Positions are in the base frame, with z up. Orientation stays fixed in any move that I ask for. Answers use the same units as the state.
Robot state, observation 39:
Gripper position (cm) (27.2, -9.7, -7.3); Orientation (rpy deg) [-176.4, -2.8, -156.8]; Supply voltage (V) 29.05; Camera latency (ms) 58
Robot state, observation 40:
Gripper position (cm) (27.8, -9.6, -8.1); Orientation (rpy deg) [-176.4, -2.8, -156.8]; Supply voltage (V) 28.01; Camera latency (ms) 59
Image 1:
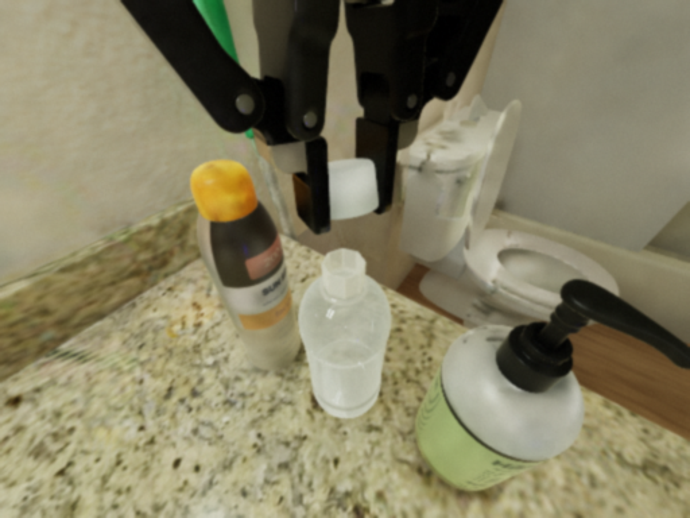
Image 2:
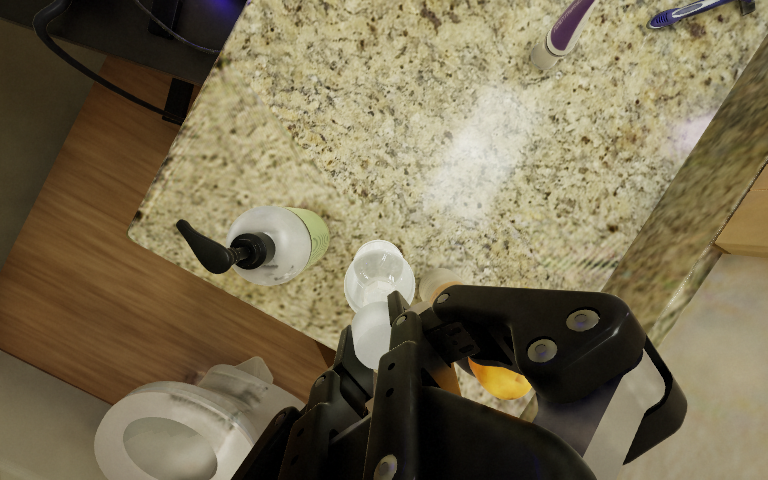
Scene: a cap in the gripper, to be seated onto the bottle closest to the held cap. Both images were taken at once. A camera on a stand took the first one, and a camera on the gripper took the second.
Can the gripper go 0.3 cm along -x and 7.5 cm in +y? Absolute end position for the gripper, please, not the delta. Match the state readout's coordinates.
(27.5, -2.1, -8.1)
